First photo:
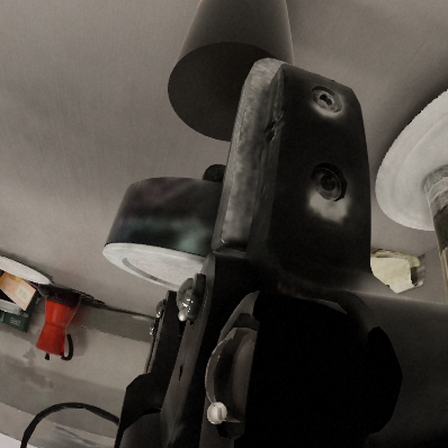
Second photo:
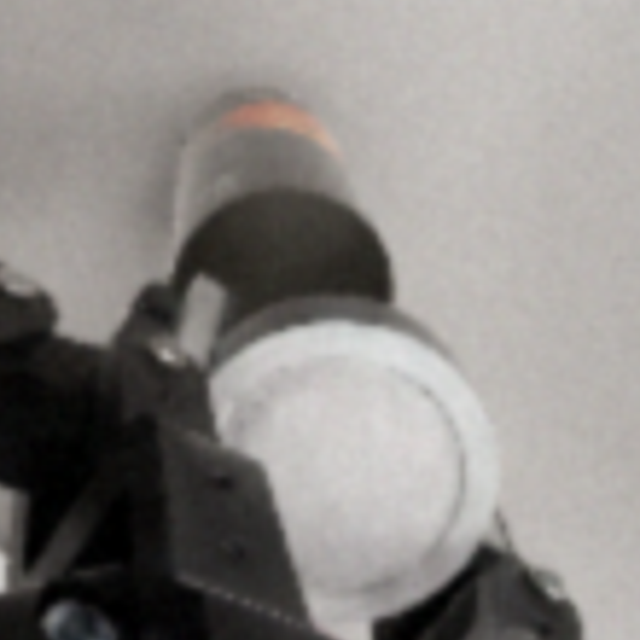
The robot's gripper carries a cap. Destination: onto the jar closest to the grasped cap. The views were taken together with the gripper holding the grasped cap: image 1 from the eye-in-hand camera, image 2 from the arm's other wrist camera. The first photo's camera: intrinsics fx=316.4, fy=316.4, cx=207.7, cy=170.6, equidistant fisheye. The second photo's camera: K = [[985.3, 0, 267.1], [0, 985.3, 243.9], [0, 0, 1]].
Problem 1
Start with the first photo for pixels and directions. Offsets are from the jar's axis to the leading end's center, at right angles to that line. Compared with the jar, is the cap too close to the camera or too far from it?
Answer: Too close
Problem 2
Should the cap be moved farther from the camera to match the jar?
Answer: Yes
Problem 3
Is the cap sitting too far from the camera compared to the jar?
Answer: No
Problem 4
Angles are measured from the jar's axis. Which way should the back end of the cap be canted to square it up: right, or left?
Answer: It should be canted right.
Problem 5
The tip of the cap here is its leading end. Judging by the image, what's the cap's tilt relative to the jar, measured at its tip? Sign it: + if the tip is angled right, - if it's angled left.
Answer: 5°
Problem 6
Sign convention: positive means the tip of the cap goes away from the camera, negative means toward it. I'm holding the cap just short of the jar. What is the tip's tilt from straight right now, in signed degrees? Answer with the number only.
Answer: -6
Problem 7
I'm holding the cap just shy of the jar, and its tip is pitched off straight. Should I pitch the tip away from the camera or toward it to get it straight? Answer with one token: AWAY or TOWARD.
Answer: AWAY
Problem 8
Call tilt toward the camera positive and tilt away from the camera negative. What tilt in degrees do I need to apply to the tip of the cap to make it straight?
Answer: -6°
